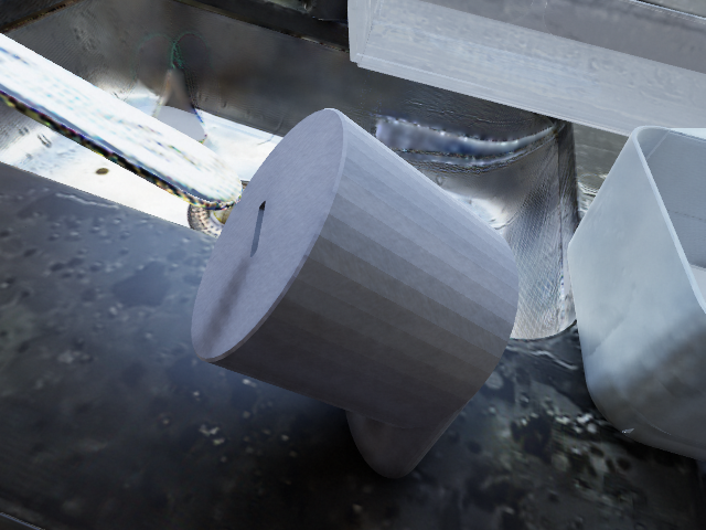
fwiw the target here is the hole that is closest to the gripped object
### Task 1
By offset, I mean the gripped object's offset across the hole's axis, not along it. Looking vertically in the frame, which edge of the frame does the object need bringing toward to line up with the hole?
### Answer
The bottom edge
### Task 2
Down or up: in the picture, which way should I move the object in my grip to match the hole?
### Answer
down
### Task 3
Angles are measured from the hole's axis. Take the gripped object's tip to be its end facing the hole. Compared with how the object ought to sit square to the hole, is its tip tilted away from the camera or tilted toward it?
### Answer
Toward it
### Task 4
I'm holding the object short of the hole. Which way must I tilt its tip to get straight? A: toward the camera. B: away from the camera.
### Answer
B
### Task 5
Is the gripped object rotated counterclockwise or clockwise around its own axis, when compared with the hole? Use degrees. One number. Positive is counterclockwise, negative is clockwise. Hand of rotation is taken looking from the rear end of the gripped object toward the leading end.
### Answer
-1
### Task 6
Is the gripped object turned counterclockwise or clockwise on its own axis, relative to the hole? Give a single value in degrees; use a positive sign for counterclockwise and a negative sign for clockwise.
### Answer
-1
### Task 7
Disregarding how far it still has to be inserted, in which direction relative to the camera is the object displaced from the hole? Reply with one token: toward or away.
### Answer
toward
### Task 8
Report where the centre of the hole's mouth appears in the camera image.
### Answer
[258, 227]
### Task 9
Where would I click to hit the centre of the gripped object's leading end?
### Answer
[241, 198]
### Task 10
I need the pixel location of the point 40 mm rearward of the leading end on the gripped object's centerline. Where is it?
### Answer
[62, 99]
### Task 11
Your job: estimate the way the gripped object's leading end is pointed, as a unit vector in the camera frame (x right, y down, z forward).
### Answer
[0.80, 0.44, 0.41]
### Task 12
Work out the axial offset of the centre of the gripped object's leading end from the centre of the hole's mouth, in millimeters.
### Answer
7.8 mm
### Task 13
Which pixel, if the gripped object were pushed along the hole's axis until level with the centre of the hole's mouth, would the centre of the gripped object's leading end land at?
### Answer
[269, 213]
